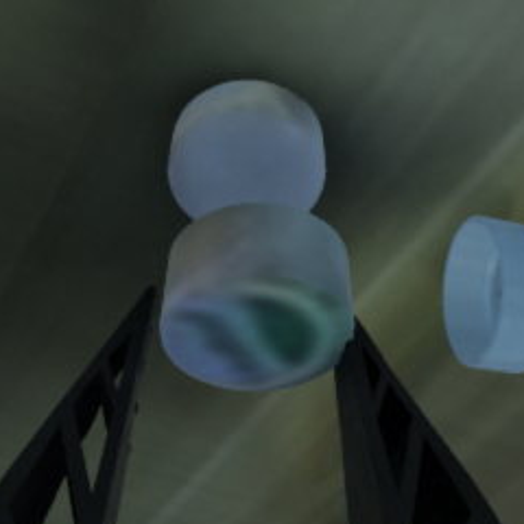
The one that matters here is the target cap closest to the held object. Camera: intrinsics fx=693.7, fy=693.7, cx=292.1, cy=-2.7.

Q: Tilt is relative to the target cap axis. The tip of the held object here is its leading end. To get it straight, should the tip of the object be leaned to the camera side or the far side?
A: Lean it 6° to the far side.
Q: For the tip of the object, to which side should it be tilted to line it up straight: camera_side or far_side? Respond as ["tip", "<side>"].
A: ["tip", "far_side"]
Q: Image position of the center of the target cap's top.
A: (246, 178)
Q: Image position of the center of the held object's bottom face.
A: (258, 263)
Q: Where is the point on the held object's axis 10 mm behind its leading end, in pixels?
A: (257, 313)
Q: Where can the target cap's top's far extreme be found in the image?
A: (245, 238)
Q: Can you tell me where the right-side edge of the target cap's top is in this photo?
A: (325, 180)
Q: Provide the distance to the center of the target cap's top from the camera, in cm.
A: 15.4 cm
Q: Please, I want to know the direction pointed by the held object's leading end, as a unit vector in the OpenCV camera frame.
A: [-0.03, -0.51, 0.86]
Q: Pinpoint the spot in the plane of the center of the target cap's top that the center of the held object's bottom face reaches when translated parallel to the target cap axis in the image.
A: (260, 179)
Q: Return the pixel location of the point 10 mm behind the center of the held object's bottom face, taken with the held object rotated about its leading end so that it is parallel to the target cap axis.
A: (257, 309)
